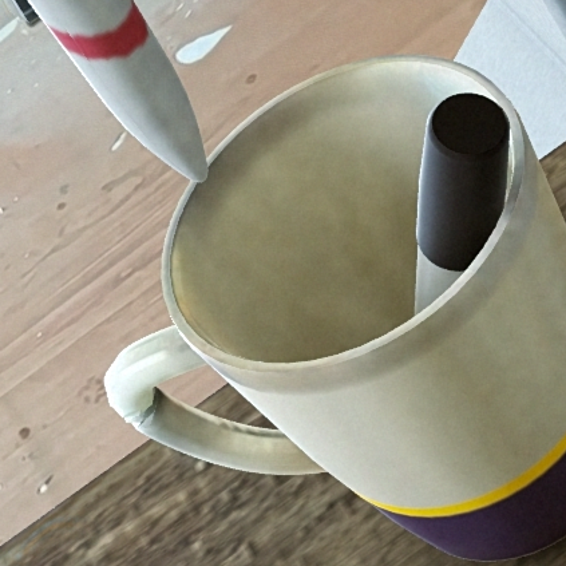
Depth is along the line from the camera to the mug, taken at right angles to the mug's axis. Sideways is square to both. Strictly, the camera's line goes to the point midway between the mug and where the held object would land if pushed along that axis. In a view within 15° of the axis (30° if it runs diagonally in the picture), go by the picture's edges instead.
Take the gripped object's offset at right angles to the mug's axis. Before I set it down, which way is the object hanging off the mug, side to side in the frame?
Left
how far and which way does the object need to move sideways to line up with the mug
19.8 mm right
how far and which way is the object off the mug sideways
19.8 mm left
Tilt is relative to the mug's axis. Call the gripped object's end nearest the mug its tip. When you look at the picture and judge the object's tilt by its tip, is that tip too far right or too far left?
The tip is too far left.
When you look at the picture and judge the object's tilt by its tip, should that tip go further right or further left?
The tip should go further right.
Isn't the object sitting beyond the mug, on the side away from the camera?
Yes
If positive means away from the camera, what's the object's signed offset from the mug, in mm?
+16.7 mm
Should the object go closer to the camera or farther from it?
Closer
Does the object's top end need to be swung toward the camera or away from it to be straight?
The top end needs to be swung toward the camera.
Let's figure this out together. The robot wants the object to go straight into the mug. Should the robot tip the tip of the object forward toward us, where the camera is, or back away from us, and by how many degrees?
Back away from us, 4 degrees.
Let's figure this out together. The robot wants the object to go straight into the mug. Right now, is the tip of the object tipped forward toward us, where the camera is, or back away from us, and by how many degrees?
Forward toward us, 4 degrees.
